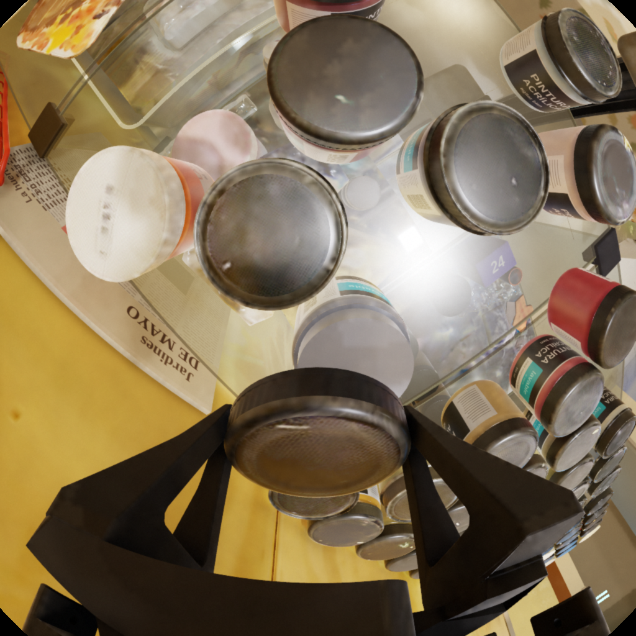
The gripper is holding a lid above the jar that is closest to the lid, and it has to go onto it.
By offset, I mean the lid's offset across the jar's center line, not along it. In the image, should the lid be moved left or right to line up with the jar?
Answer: Right
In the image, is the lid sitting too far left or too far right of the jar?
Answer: Left
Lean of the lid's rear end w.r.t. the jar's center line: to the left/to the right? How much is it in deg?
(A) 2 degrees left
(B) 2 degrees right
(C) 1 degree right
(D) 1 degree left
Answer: A
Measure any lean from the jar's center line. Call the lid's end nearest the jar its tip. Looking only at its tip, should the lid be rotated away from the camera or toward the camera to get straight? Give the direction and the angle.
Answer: Away from the camera, 10°
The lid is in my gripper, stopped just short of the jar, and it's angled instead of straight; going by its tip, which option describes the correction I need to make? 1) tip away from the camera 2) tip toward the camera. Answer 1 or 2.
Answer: 1
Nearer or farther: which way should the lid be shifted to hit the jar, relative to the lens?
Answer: Farther
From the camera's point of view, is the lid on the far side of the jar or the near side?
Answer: The near side
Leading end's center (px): [317, 431]
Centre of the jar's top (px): [356, 373]
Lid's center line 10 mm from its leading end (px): [317, 453]
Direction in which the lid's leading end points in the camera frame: [-0.01, -0.54, 0.84]
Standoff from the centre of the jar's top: 0.0422 m
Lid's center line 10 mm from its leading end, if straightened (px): [317, 450]
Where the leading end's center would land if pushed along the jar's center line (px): [316, 373]
